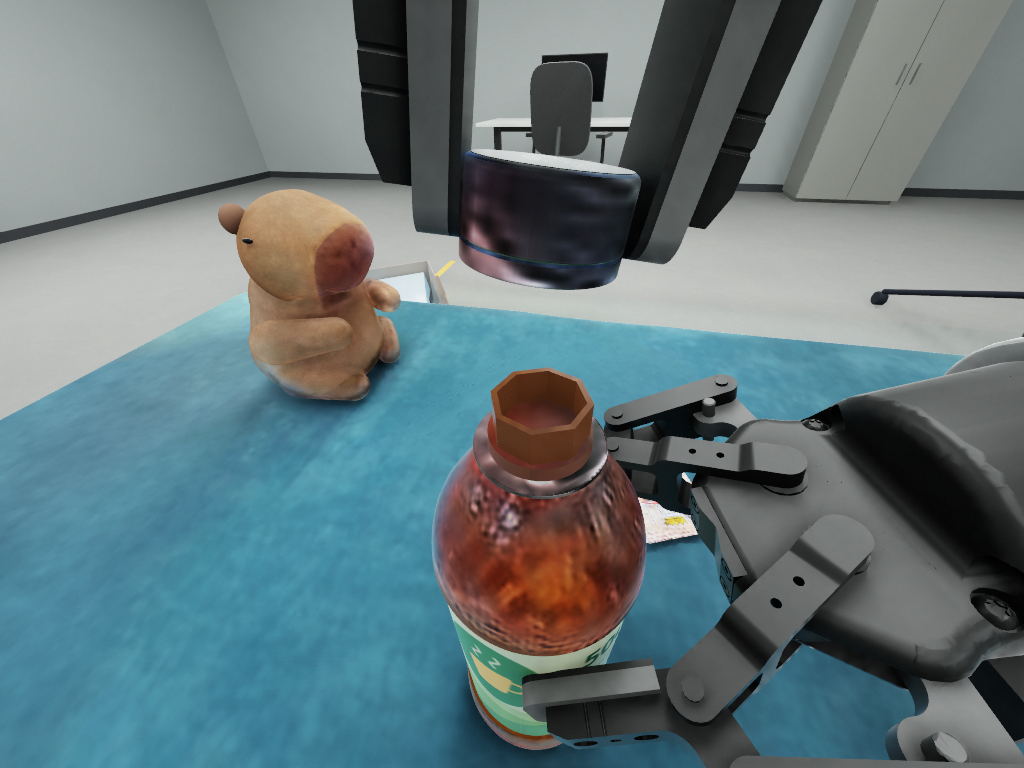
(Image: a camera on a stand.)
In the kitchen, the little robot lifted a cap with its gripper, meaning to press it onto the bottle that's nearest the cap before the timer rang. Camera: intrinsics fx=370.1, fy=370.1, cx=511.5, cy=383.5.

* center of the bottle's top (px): x=540, y=396
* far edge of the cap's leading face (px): x=538, y=241
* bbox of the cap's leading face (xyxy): [458, 238, 616, 290]
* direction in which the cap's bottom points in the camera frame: [-0.11, 0.81, 0.57]
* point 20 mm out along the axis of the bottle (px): x=543, y=316
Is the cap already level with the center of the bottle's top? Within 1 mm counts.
no
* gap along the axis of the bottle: 29.6 mm
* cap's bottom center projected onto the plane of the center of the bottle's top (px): x=534, y=387
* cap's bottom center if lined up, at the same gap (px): x=545, y=267
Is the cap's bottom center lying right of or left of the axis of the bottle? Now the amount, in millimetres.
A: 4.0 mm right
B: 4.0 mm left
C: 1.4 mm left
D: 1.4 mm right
C
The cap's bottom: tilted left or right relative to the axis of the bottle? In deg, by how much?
left, 7°
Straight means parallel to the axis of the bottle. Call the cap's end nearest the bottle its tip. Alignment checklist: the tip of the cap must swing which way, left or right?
right
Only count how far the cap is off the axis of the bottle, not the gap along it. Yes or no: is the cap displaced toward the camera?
No
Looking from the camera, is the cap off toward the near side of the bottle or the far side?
Far side
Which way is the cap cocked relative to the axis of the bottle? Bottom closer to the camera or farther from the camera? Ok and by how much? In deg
closer, 4°
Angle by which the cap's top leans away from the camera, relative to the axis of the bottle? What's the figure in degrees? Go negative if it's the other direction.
4
